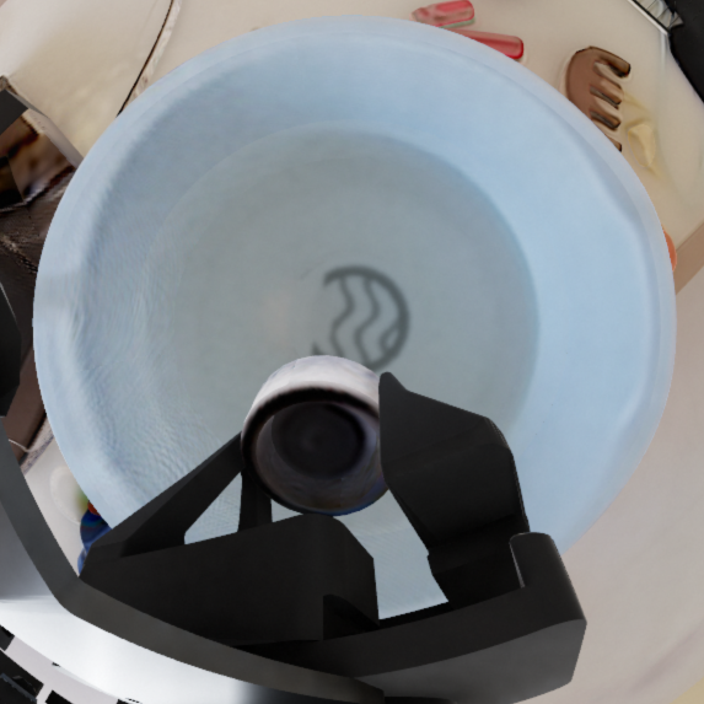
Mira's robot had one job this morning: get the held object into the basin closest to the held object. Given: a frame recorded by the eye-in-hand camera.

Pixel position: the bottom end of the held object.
(325, 426)
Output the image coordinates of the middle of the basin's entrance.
(342, 344)
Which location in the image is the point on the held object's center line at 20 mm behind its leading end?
(319, 456)
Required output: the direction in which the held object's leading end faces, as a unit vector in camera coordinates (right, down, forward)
[0.05, -0.36, 0.93]
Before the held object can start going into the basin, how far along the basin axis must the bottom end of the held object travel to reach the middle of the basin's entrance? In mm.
Hard to tell when looking along the axis: probably 3 to 18 mm. A look from the side would settle it.
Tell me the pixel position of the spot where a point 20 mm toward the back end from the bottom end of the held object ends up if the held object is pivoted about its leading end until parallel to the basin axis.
(321, 446)
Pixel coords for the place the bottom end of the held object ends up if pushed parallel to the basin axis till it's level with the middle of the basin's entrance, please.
(326, 421)
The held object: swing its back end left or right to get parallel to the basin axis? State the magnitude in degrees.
right, 2 deg
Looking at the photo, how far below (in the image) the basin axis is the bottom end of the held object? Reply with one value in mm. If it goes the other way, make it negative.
+29.8
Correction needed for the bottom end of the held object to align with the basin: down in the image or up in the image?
up
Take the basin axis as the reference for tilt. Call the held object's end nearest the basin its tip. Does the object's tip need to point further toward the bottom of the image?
Yes
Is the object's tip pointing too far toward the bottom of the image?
No
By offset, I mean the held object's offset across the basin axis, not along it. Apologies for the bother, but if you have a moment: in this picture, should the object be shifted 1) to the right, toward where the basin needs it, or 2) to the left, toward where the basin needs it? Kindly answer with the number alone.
1
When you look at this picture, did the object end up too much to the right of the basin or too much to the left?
left
